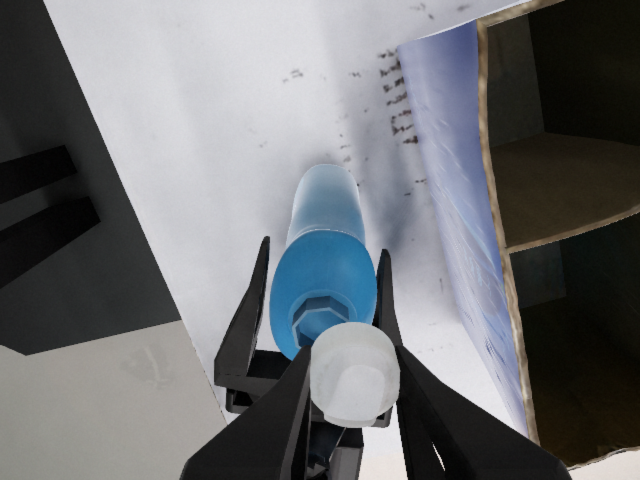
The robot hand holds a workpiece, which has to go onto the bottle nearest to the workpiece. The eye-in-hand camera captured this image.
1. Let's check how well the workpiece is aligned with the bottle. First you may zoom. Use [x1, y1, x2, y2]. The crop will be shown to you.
[280, 240, 510, 470]
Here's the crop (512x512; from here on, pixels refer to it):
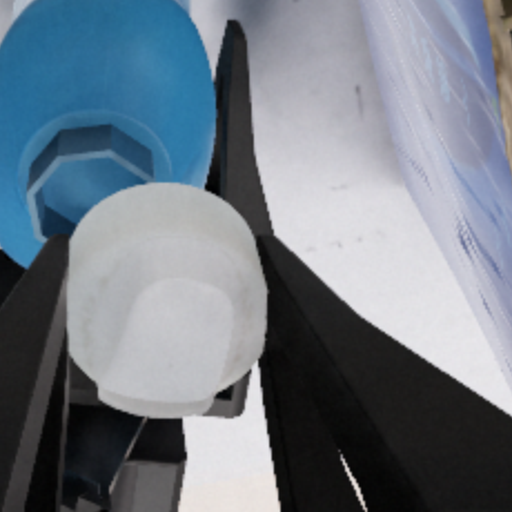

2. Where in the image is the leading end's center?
(161, 264)

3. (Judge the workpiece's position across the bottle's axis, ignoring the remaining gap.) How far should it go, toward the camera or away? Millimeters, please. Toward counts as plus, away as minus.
-6.5 mm

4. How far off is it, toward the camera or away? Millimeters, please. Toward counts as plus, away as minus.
+6.5 mm

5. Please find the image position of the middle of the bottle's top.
(93, 208)

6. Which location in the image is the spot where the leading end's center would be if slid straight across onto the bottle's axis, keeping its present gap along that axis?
(90, 298)

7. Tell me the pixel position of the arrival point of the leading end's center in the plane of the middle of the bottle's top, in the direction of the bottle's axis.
(155, 178)

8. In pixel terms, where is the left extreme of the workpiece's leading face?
(66, 266)

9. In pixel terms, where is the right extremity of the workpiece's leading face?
(258, 263)

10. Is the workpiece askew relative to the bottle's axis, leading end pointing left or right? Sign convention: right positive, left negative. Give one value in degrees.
-0.1

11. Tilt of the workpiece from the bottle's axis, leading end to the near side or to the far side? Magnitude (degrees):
1.0 deg to the near side

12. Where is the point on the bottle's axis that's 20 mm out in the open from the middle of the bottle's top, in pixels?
(91, 272)

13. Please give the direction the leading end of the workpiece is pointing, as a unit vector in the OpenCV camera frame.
[0.02, -0.38, 0.93]
